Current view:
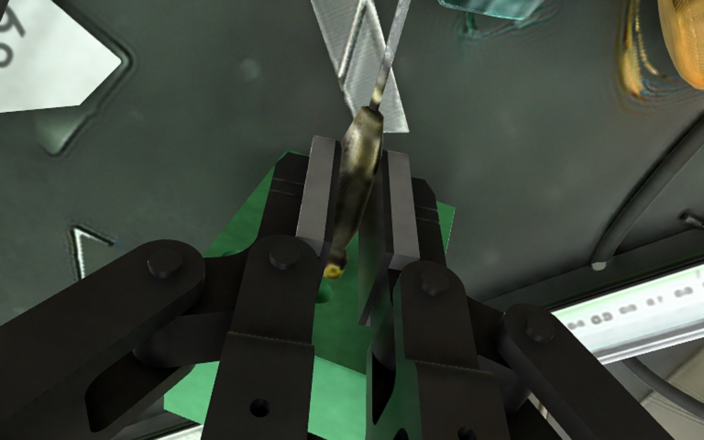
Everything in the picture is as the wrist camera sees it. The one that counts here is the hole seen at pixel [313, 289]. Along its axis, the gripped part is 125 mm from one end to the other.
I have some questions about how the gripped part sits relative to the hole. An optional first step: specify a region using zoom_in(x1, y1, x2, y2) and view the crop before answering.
zoom_in(250, 160, 410, 320)
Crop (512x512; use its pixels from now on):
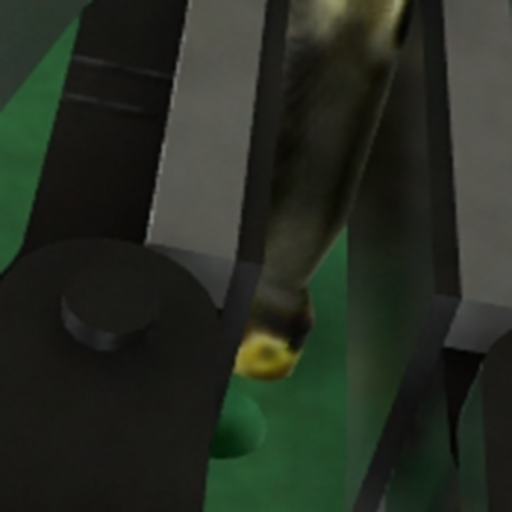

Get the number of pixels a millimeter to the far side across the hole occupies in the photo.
8.8

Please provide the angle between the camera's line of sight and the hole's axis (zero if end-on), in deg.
44°

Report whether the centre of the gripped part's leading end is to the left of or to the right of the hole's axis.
right

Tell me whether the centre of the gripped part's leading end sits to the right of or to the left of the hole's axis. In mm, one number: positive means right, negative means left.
2

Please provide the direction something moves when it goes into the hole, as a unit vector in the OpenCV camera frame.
[-0.22, 0.76, 0.61]

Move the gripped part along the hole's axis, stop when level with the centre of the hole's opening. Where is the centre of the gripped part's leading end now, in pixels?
[244, 357]

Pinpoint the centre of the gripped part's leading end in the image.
[245, 353]

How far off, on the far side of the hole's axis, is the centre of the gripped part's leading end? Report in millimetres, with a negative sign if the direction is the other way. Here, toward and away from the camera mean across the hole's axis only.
8

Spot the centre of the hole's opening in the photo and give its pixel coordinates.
[202, 414]

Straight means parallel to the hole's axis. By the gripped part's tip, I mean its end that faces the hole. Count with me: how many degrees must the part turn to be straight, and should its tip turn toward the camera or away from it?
2 degrees, toward the camera.

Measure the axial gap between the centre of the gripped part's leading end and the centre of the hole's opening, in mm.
0 mm
